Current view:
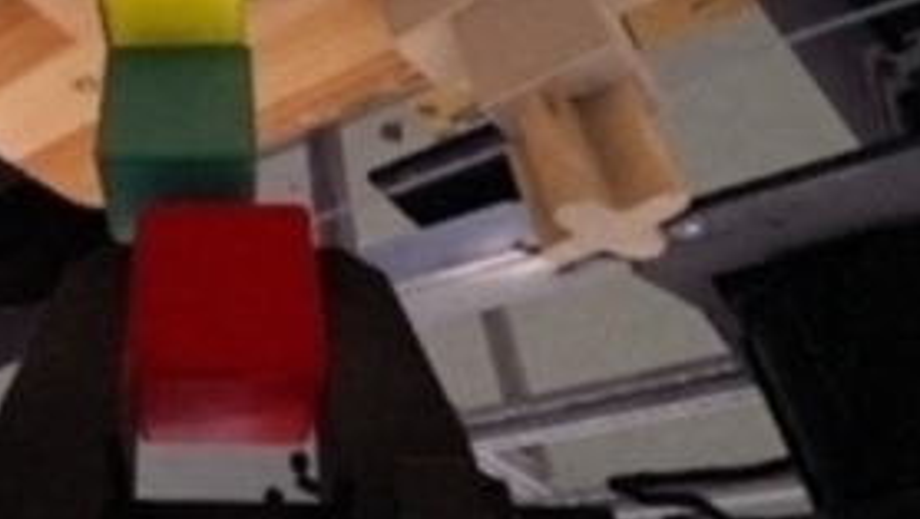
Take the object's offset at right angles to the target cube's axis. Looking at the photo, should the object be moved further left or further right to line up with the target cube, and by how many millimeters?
Further left, 8.1 mm
